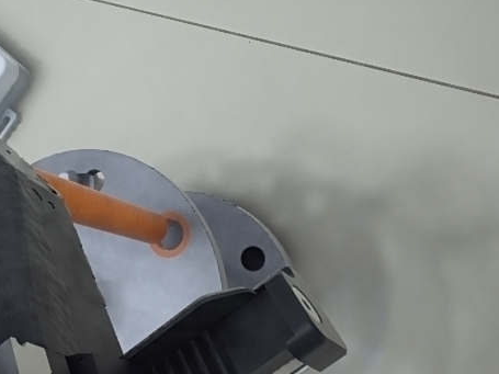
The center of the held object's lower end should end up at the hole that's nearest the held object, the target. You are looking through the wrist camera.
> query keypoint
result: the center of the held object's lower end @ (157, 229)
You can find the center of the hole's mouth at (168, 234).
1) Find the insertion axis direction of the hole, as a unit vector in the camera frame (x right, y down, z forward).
[0.48, 0.22, 0.85]
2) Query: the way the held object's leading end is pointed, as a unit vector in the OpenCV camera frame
[0.48, 0.23, 0.85]
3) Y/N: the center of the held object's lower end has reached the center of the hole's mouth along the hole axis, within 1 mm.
no
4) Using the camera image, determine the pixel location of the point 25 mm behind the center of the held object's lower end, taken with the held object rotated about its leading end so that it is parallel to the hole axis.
(126, 220)
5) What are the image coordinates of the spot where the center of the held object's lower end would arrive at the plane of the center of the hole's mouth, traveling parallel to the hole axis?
(162, 231)
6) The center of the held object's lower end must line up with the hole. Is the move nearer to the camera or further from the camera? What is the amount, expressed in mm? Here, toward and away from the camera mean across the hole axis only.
2.8 mm nearer
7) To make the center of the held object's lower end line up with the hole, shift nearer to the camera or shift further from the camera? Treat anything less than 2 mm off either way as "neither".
nearer
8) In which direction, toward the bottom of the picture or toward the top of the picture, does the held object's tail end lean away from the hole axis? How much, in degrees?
0.7 degrees up
